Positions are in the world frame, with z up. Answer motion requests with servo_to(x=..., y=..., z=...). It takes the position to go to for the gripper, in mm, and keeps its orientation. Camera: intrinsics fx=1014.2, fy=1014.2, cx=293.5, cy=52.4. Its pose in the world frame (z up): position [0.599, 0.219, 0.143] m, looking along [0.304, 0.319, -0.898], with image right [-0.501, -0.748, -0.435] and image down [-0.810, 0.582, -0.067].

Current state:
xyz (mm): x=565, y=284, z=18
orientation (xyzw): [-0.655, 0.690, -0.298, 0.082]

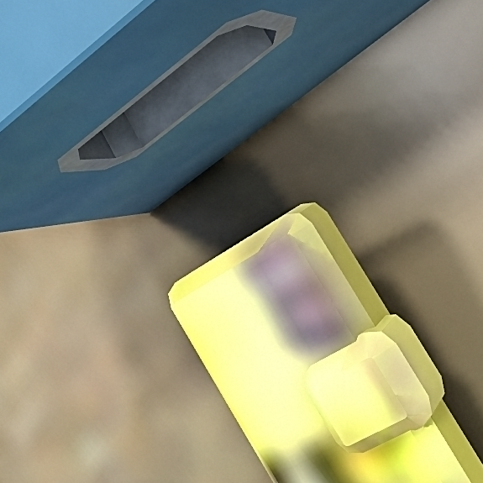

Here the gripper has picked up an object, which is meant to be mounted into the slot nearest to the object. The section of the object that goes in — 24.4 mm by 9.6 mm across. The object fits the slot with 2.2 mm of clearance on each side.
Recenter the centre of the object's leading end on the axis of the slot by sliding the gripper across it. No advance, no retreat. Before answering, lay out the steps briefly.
Now at x=565, y=284, z=18
Move by x=0, y=-8, z=9
x: 565 + 0 = 565
y: 284 - 8 = 276
z: 18 + 9 = 27
Answer: servo_to(x=565, y=276, z=27)
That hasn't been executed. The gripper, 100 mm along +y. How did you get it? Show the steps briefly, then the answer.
Now at x=565, y=284, z=18
Move by x=0, y=100, z=0
x: 565 + 0 = 565
y: 284 + 100 = 384
z: 18 + 0 = 18
Answer: servo_to(x=565, y=384, z=18)
